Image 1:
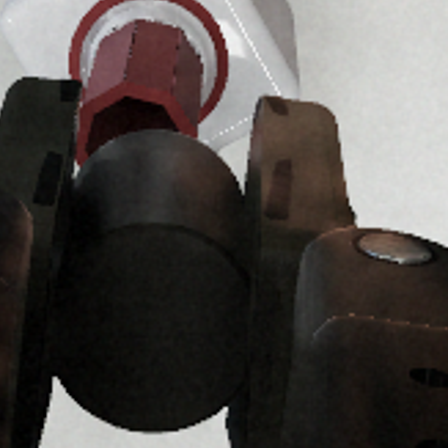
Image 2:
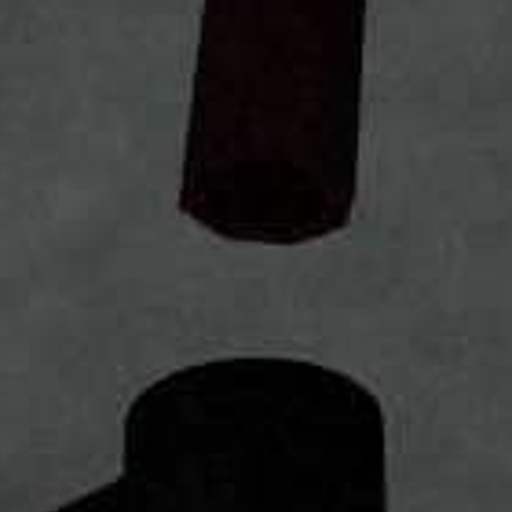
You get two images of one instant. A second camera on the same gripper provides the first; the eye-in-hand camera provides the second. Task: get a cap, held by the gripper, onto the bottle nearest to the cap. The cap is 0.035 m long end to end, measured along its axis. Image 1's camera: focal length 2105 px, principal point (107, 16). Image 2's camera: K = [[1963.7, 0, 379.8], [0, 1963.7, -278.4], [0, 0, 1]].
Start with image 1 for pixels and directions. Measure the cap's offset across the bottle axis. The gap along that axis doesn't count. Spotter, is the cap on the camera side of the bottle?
No
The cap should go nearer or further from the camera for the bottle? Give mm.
Nearer, 3 mm.
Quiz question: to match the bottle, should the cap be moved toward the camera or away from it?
Toward it
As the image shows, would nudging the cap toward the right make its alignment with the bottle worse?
Yes
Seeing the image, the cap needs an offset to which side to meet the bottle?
The left
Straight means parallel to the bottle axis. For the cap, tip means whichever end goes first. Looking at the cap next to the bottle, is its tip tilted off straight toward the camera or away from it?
Its tip is tilted off away from the camera.
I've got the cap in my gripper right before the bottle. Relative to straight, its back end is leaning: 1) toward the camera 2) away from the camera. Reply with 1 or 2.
1
